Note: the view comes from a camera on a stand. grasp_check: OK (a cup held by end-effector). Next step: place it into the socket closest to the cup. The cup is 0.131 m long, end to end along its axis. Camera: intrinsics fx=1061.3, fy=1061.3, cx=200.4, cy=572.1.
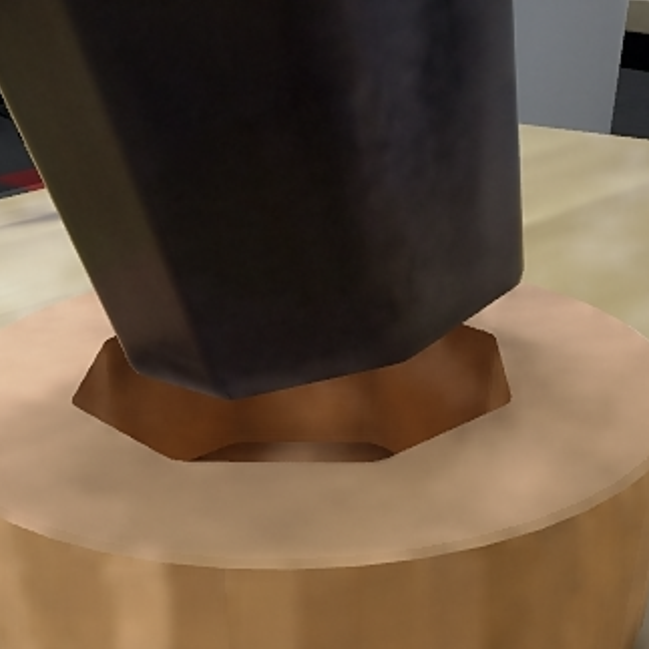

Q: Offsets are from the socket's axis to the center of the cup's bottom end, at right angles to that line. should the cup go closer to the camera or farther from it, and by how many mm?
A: closer to the camera, 2.9 mm

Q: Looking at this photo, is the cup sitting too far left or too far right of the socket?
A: It's sitting too far right.

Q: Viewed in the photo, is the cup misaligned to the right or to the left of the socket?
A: Right

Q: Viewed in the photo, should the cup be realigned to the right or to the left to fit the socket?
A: Left

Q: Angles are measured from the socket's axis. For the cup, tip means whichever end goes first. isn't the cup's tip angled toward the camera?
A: no

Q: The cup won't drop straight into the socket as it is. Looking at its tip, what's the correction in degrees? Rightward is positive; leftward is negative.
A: -13°

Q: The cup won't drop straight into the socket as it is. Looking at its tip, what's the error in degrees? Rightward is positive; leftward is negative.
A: +13°

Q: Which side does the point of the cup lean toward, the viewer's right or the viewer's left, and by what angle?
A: The viewer's right, 13°
